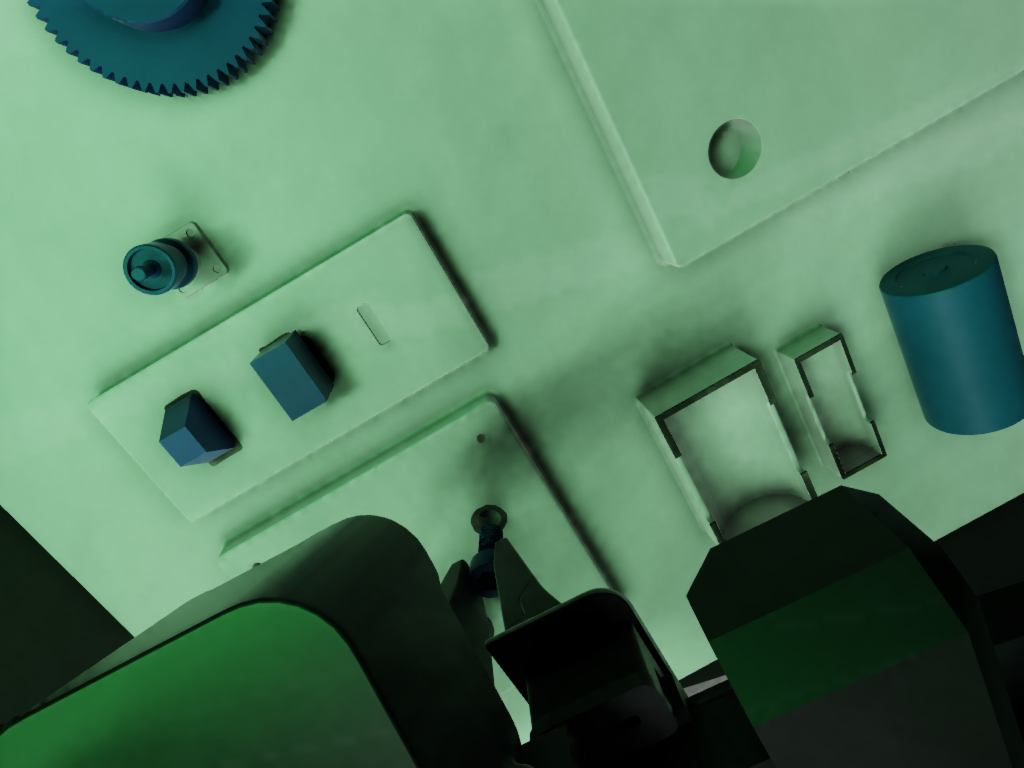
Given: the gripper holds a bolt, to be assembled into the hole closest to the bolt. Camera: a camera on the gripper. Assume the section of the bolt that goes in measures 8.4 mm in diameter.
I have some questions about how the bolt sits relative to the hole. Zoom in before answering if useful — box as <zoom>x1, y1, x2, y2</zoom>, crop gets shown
<zoom>450, 490, 560, 600</zoom>
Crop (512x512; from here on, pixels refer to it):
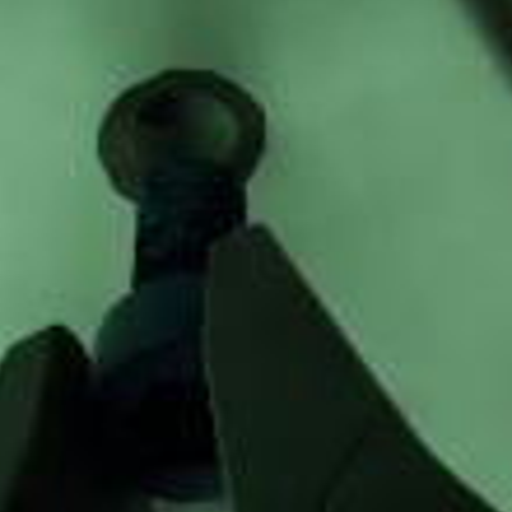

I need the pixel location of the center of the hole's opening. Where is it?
(182, 142)

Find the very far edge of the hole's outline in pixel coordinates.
(191, 192)

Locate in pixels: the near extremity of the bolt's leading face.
(183, 153)

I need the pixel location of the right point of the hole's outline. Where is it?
(239, 131)

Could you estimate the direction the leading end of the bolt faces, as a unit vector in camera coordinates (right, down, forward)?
[-0.02, -0.31, 0.95]

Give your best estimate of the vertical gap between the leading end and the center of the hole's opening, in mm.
4.4

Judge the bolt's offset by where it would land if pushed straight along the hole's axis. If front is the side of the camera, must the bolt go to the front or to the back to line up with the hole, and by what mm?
To the front, 2.5 mm.

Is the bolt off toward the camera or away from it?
away

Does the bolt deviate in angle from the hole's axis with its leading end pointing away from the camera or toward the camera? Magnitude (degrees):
1° away

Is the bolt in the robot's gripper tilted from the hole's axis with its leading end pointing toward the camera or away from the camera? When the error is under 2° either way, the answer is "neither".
neither
